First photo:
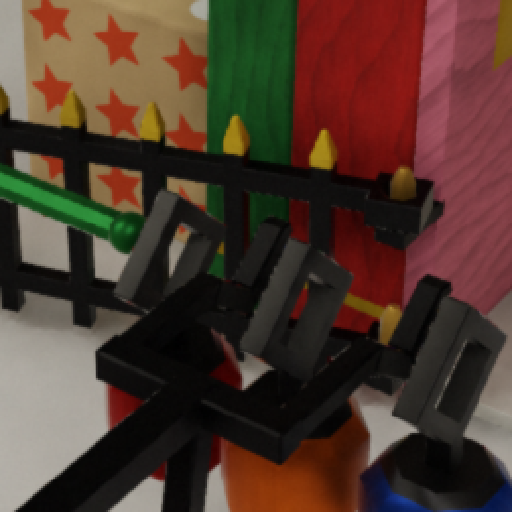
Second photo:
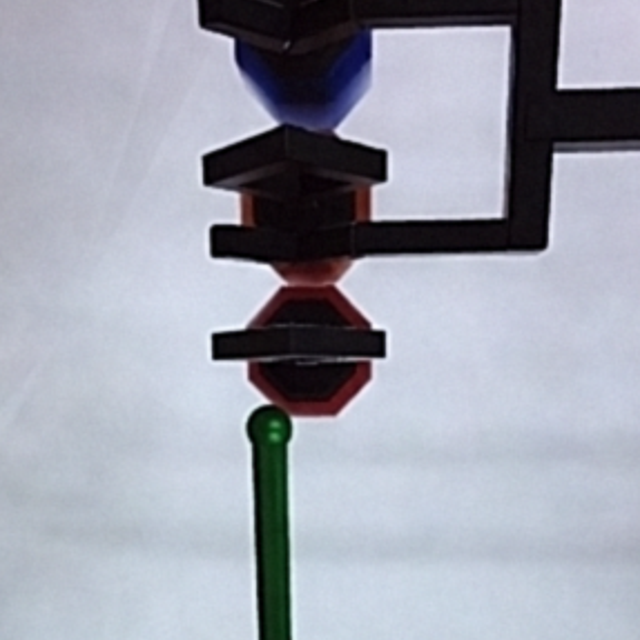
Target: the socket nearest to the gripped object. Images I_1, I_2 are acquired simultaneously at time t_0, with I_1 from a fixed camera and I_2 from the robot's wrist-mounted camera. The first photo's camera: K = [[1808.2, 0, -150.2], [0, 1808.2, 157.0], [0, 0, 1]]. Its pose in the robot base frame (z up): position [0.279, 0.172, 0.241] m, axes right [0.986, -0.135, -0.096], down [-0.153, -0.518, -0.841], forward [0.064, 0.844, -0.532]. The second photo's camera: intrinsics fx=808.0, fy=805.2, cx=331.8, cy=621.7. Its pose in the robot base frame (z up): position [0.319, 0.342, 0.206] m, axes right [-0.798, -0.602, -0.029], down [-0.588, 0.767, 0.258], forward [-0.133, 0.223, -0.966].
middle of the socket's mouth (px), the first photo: (286,307)
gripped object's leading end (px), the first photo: (147,240)
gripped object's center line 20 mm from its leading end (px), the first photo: (22,189)
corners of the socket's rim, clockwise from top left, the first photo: (287,263), (316,281), (285,349), (256,333)
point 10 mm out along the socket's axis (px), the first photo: (212,276)
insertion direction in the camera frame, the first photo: [0.71, 0.30, -0.64]
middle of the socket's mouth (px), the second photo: (295,184)
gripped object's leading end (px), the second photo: (268,404)
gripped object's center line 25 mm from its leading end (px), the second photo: (274,617)
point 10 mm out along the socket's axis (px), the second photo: (297,288)
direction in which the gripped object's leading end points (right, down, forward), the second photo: [-0.01, -0.96, -0.28]
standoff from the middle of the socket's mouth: 21.9 mm
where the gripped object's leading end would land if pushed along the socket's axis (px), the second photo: (261,188)
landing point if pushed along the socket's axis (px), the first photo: (304,303)
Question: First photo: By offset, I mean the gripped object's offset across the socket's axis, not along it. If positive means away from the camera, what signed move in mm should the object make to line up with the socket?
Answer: -3.8 mm
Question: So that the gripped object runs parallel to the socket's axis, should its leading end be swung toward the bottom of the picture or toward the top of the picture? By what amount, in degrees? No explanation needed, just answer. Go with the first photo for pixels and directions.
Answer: 0°
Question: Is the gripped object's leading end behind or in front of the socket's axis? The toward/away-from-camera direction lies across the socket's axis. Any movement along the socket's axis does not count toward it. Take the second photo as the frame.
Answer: behind
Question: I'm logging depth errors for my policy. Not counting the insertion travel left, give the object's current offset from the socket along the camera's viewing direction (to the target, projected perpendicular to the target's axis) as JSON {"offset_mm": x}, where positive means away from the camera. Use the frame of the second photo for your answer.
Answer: {"offset_mm": 2.0}
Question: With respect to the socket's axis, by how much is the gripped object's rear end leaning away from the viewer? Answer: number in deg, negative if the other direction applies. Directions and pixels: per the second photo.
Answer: 0
